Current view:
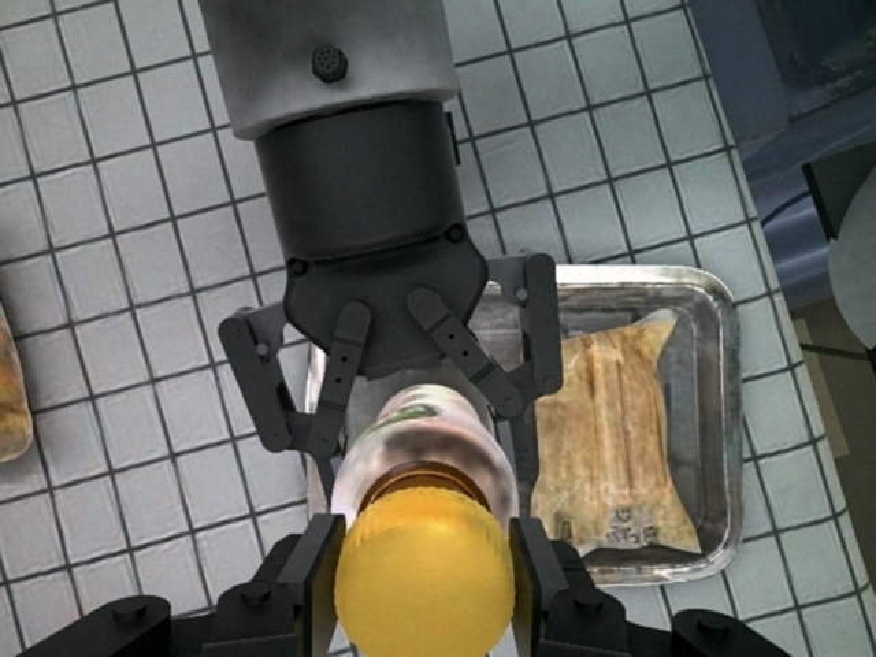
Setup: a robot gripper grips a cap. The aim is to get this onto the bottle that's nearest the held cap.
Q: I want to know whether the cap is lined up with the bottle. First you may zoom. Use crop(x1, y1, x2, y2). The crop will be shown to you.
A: crop(230, 307, 580, 657)
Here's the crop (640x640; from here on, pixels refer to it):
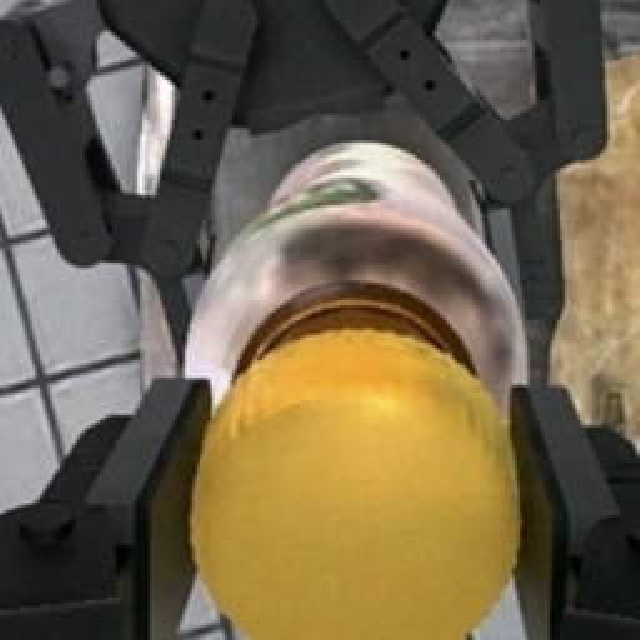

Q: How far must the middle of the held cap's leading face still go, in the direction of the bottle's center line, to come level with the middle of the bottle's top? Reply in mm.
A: 23.4 mm

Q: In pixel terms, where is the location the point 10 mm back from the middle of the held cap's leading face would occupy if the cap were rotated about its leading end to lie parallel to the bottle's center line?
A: (357, 498)

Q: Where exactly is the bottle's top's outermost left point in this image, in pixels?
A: (237, 436)

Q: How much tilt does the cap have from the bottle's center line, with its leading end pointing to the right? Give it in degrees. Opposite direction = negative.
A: 0.4

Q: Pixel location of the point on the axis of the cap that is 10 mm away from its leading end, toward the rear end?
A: (356, 520)

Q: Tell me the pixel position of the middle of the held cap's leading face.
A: (357, 470)

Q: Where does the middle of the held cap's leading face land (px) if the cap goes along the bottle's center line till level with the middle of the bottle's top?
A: (359, 417)

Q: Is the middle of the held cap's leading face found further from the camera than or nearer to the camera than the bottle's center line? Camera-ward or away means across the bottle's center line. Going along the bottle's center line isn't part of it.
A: Nearer

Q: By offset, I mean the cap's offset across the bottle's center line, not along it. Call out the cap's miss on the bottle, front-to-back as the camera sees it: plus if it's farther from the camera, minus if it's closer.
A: -3.2 mm

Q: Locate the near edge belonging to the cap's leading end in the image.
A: (362, 327)

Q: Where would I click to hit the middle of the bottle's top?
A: (354, 439)

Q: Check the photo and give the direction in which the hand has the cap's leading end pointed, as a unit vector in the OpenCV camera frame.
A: [0.00, -0.24, 0.97]

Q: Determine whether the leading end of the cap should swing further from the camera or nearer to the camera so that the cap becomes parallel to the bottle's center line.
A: Further
